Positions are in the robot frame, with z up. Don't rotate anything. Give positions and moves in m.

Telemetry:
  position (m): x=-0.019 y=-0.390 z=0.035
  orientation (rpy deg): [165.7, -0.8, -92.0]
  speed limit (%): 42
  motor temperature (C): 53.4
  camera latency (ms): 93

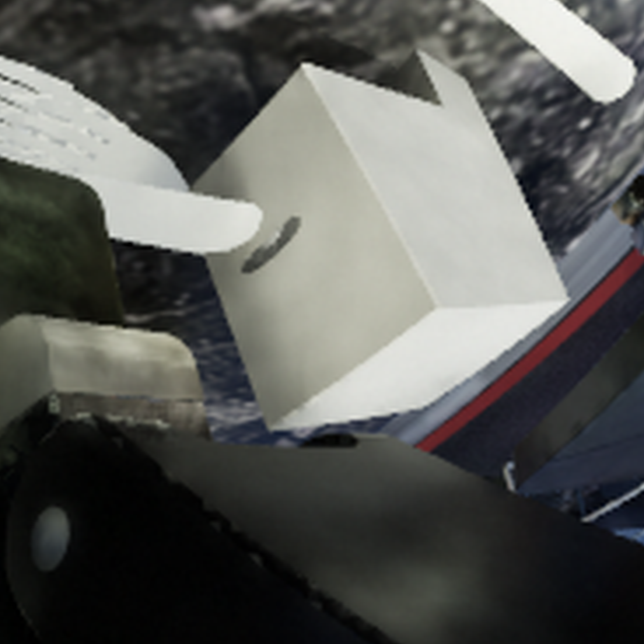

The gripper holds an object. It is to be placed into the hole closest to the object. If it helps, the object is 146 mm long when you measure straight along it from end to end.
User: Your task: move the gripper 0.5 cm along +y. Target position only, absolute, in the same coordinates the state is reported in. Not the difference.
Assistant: x=-0.019 y=-0.385 z=0.035
